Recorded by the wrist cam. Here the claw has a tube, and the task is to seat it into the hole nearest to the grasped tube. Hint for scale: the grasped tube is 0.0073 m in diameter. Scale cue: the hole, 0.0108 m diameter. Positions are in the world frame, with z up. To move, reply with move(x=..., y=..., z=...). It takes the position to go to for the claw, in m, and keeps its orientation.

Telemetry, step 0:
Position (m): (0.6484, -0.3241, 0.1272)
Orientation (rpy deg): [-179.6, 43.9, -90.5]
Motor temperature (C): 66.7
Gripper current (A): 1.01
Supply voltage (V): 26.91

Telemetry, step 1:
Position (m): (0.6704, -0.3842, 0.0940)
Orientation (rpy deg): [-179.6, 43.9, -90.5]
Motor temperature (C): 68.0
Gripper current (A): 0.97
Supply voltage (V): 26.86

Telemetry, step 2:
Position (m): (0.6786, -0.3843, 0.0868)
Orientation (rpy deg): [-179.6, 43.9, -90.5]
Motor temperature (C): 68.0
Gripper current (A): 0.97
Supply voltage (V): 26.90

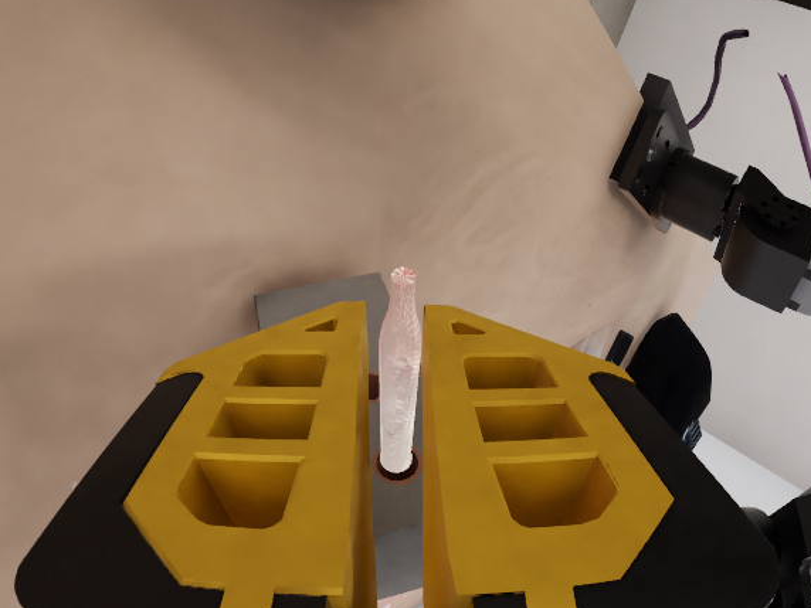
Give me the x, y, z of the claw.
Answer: (0.6786, -0.3843, 0.0868)
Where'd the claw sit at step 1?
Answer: (0.6704, -0.3842, 0.0940)
